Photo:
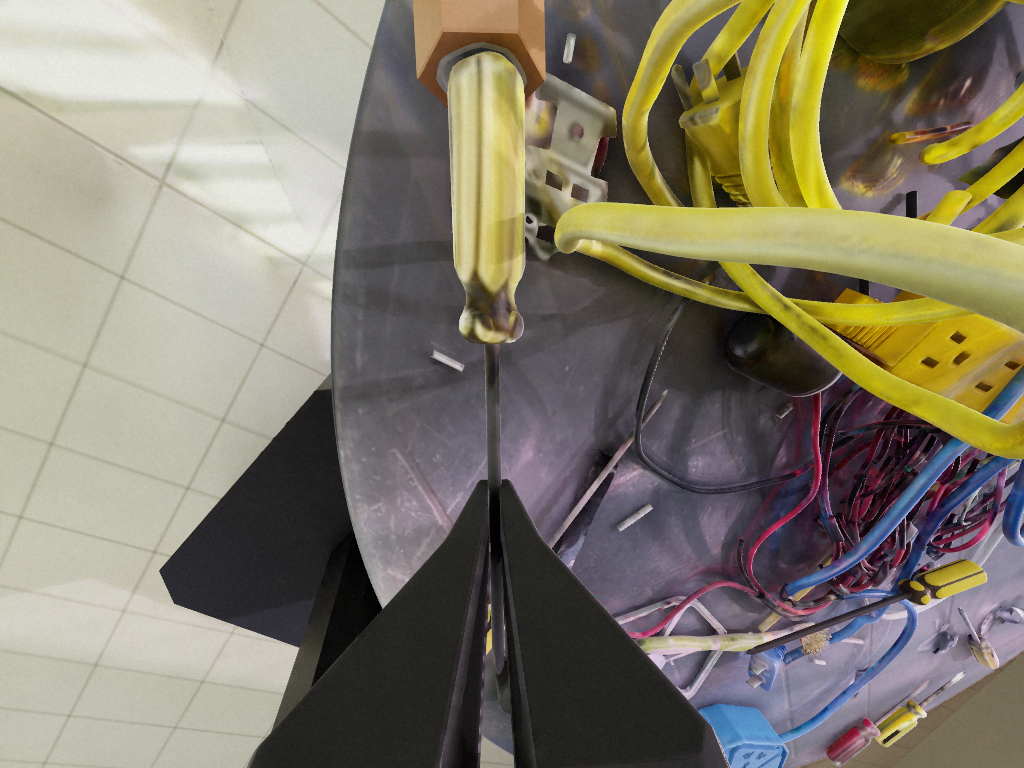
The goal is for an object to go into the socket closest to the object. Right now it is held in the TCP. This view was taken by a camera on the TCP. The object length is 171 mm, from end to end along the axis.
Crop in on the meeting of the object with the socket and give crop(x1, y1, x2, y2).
crop(260, 0, 660, 400)
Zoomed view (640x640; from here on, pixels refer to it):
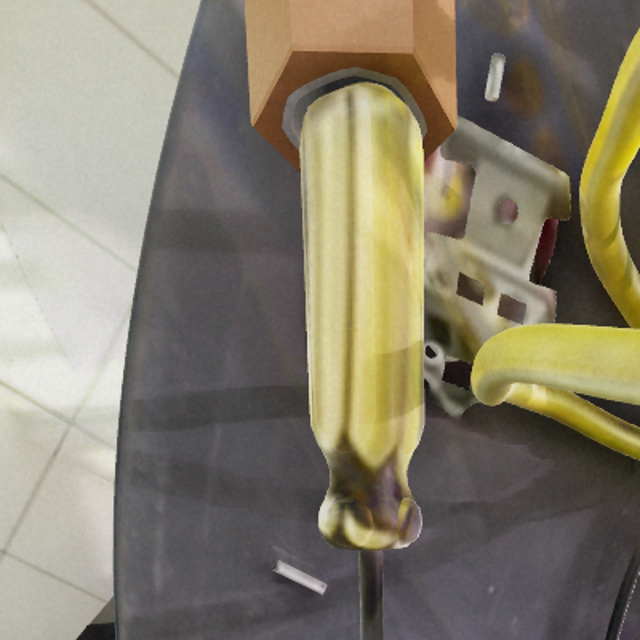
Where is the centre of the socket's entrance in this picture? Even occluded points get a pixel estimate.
(355, 129)
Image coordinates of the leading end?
(360, 105)
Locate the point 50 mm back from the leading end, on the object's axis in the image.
(368, 455)
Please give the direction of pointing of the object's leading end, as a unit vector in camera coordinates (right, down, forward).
[-0.01, -0.98, -0.18]
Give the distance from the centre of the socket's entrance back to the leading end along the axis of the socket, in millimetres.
0.2 mm
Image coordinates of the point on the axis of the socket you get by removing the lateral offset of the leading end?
(355, 130)
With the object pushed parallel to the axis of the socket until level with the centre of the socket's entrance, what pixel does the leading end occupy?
(360, 103)
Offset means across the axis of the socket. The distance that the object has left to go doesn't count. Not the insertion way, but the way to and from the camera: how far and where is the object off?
5.0 mm too close to the camera
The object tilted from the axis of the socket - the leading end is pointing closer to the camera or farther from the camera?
closer
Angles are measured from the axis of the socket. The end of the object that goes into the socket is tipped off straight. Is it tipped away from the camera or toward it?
toward
